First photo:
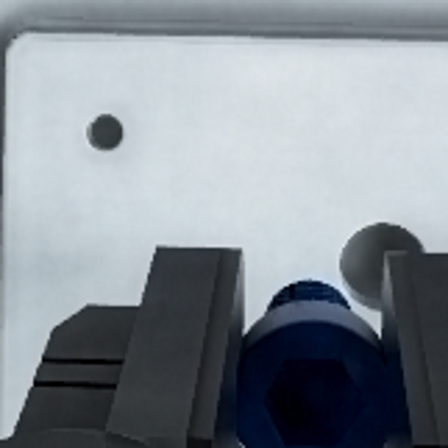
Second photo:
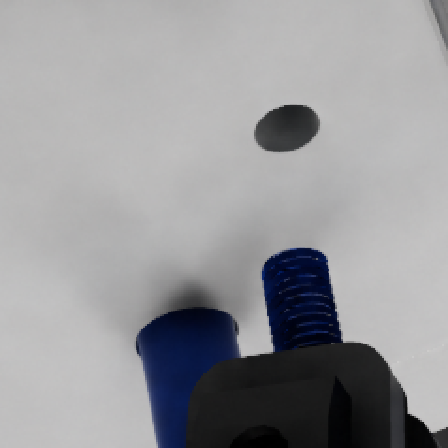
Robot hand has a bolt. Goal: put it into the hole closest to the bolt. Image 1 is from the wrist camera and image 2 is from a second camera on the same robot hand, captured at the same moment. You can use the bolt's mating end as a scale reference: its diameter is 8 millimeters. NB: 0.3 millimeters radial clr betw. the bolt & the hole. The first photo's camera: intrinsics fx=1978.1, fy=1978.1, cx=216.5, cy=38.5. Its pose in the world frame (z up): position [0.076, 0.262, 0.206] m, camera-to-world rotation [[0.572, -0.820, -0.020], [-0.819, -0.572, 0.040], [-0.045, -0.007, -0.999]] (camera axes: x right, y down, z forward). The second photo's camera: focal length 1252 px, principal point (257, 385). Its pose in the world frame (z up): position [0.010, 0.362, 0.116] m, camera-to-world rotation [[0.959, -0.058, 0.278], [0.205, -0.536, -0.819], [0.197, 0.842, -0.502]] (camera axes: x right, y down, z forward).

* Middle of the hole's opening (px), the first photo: (383, 266)
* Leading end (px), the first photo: (308, 324)
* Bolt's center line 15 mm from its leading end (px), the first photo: (310, 362)
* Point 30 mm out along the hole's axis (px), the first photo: (396, 304)
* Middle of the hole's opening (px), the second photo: (287, 129)
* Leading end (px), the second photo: (293, 265)
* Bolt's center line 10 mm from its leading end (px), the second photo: (306, 336)
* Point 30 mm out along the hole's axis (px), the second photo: (338, 310)
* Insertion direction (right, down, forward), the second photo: [-0.20, -0.84, 0.50]
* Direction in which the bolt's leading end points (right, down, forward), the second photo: [-0.13, -0.87, 0.48]
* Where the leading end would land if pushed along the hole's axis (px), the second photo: (250, 102)
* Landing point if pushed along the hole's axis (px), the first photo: (308, 288)
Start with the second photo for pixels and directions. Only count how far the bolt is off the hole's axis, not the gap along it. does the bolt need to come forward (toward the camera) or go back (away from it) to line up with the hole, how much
back, 7.1 mm
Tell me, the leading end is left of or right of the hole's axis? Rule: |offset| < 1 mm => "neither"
Left
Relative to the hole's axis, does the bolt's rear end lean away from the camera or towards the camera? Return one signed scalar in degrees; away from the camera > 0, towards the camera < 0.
1
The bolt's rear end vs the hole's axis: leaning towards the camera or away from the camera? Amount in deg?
1° away
